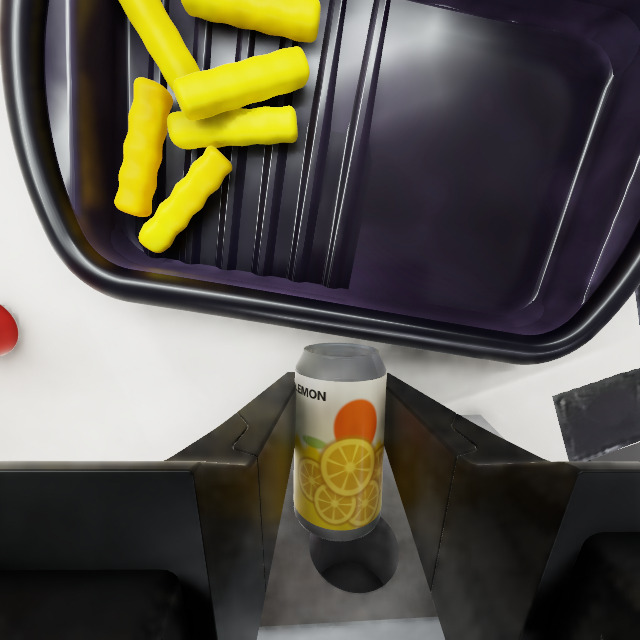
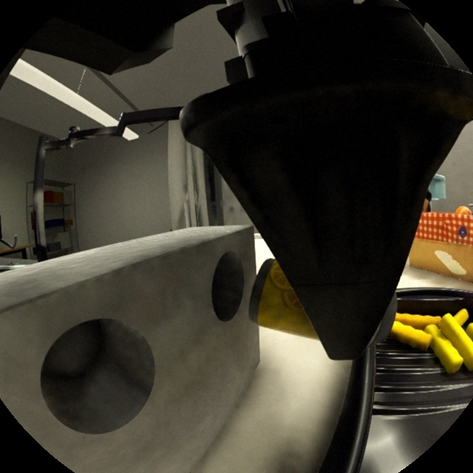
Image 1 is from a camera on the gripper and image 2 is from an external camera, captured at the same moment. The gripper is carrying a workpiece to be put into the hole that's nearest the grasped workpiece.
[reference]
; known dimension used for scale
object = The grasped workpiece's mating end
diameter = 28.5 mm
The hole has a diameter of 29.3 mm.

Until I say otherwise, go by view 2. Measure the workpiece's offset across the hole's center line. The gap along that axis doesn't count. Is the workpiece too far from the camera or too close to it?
Too far from the camera, by 6.1 mm.
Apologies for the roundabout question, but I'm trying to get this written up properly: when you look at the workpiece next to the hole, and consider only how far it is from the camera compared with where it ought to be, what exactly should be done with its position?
Move it closer to the camera
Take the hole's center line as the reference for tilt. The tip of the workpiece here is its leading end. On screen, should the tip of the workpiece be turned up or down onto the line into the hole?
down
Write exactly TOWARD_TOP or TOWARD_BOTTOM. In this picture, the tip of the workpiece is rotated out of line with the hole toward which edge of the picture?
TOWARD_TOP
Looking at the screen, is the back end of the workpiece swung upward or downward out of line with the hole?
downward
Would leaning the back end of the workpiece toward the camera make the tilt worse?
No
